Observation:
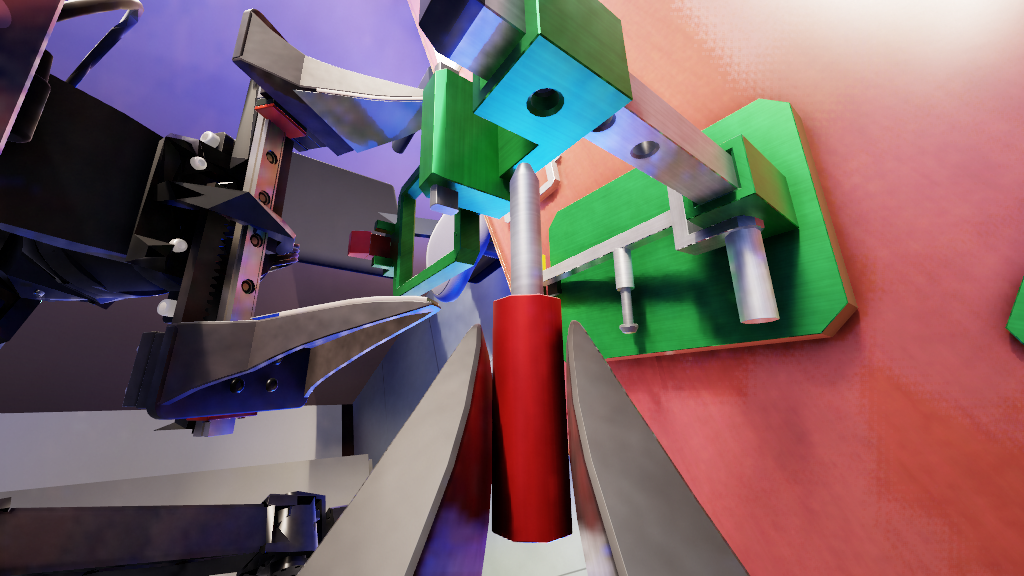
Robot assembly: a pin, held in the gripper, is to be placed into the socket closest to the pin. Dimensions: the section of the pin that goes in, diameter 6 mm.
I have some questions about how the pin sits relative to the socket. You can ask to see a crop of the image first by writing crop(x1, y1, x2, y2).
crop(380, 20, 720, 360)
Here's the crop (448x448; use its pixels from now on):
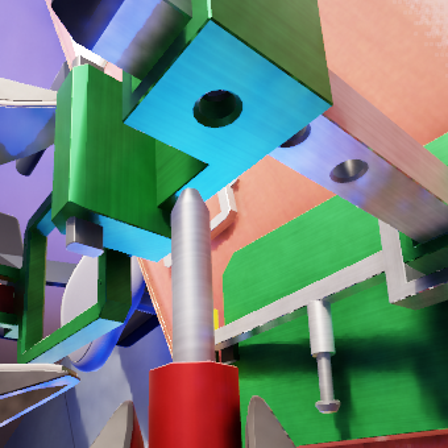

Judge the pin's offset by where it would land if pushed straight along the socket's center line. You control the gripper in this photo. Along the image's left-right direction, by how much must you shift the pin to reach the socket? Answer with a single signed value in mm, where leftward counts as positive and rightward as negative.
-5.3 mm

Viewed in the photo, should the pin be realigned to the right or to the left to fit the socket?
Right

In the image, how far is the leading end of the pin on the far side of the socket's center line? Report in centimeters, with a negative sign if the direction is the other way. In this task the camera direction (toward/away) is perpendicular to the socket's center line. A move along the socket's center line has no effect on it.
-0.31

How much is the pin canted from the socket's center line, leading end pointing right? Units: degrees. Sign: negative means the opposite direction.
1

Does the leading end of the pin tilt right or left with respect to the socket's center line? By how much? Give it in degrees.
right, 1°

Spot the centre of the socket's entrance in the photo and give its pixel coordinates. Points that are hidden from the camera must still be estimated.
[217, 108]

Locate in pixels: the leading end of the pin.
[190, 192]

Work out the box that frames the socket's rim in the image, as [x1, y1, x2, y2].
[197, 92, 237, 123]

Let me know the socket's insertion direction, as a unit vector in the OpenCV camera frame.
[-0.04, -0.96, 0.28]

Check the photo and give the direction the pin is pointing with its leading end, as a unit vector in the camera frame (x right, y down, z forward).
[-0.01, -0.96, 0.29]

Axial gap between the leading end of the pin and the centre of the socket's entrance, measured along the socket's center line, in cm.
1.80 cm

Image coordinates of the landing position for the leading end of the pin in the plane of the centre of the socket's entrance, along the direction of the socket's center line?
[185, 98]
